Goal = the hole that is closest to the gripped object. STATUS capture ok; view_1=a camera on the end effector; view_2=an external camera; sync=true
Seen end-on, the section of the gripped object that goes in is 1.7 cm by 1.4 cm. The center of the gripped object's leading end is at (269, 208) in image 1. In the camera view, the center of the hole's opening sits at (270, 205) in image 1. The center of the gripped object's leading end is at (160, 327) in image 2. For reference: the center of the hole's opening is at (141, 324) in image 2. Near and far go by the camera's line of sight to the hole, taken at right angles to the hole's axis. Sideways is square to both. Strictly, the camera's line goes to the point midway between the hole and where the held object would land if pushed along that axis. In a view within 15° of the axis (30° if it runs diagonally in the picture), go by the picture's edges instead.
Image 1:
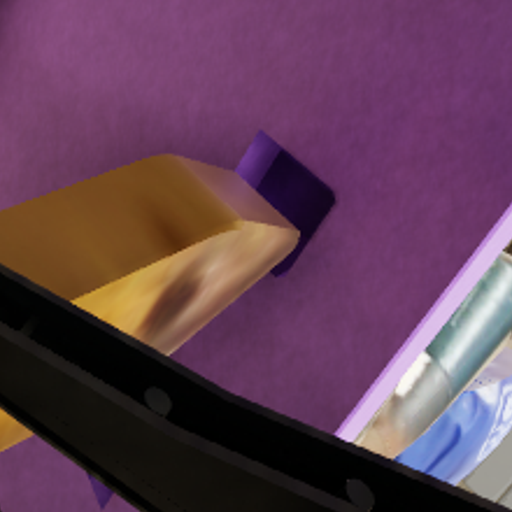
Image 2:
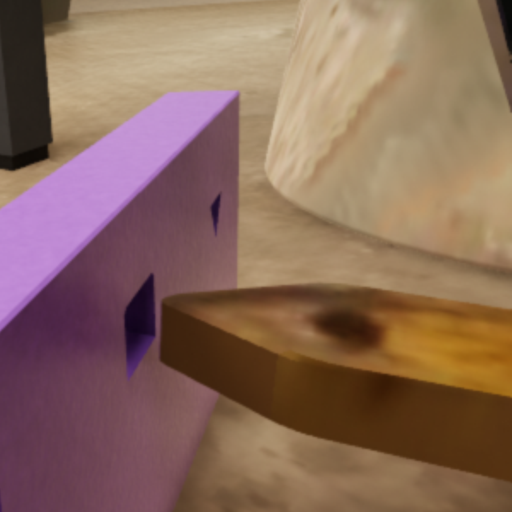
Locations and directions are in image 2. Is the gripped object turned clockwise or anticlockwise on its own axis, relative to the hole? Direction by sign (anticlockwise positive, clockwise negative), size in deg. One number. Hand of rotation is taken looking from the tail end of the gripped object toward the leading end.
1
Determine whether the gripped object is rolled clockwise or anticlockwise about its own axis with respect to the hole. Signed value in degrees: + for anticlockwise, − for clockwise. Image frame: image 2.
1
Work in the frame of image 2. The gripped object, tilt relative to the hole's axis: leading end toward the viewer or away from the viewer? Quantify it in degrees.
5° toward
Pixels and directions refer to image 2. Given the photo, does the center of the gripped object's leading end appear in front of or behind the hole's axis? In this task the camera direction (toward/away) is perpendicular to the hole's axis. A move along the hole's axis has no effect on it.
In front
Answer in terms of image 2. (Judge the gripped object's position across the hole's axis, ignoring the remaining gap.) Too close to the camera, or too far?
Too close.
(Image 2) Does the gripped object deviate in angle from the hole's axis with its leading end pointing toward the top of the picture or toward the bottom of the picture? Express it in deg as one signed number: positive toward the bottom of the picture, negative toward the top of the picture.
-1
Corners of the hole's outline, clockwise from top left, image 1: (260, 128), (339, 195), (281, 282), (208, 214)
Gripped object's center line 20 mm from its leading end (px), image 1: (183, 247)
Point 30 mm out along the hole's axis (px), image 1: (156, 265)
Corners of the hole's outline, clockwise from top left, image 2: (153, 269), (155, 336), (127, 382), (123, 310)
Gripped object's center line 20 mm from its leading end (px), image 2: (274, 347)
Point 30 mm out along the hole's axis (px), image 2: (310, 350)
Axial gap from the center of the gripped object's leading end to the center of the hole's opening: 4.5 mm
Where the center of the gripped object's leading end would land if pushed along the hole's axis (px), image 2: (137, 323)
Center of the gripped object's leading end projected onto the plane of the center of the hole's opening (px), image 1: (284, 200)
